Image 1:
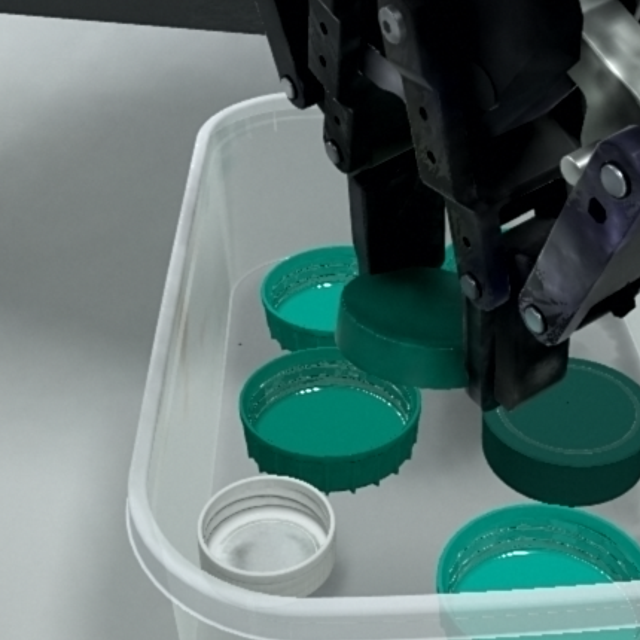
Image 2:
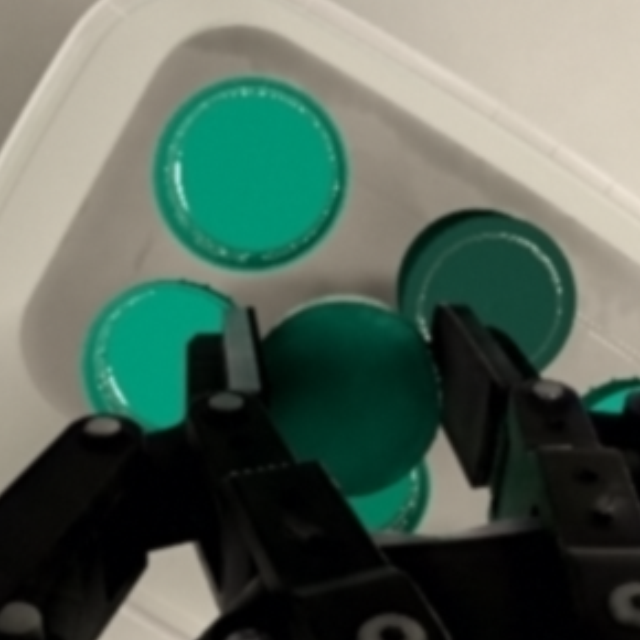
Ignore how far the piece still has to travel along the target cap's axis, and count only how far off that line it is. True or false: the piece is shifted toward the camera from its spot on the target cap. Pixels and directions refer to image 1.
False
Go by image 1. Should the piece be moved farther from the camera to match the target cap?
No
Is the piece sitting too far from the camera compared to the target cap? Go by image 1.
Yes
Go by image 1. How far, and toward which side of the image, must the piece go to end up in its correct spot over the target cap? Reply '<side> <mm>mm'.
left 21mm
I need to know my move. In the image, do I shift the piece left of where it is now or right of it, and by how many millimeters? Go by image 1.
Left of it, 21 mm
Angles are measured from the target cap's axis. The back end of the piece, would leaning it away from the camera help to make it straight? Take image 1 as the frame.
No
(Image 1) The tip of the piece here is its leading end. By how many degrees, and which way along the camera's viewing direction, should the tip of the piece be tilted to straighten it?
6° away from the camera
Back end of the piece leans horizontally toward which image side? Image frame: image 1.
Right
